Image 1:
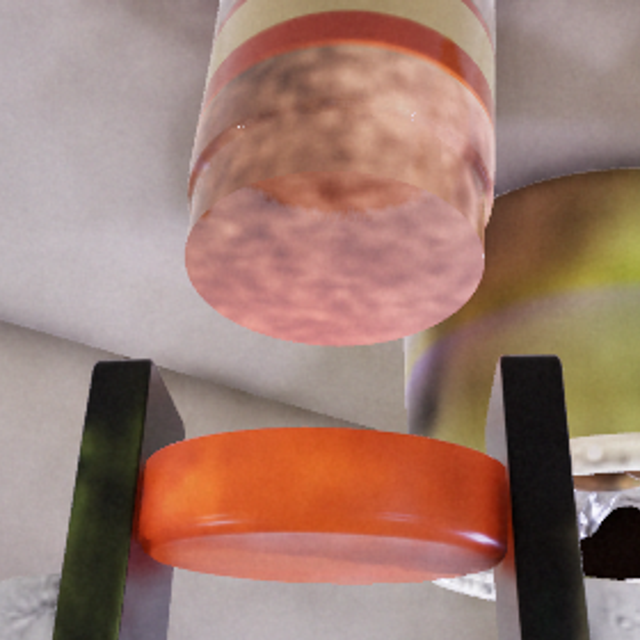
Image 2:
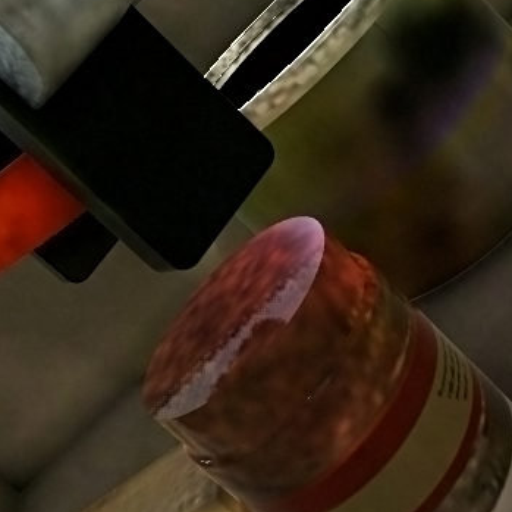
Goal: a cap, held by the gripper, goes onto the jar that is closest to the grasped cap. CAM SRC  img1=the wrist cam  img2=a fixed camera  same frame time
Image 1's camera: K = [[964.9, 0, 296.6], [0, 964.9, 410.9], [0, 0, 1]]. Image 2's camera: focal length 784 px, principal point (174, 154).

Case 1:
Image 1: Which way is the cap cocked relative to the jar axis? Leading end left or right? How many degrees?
1.1 degrees left

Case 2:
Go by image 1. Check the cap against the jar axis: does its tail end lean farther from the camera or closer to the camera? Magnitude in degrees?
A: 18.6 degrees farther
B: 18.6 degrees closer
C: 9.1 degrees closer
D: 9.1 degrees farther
D

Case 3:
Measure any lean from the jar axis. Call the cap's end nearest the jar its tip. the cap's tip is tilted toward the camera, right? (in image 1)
yes
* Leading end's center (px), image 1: (325, 475)
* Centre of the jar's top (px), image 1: (332, 270)
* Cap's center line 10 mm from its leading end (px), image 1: (323, 559)
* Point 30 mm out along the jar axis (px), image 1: (322, 480)
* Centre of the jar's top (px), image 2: (228, 311)
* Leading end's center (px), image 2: (94, 186)
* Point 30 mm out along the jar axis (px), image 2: (89, 185)
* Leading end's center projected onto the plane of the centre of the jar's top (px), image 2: (229, 309)
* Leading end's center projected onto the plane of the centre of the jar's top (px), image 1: (334, 272)
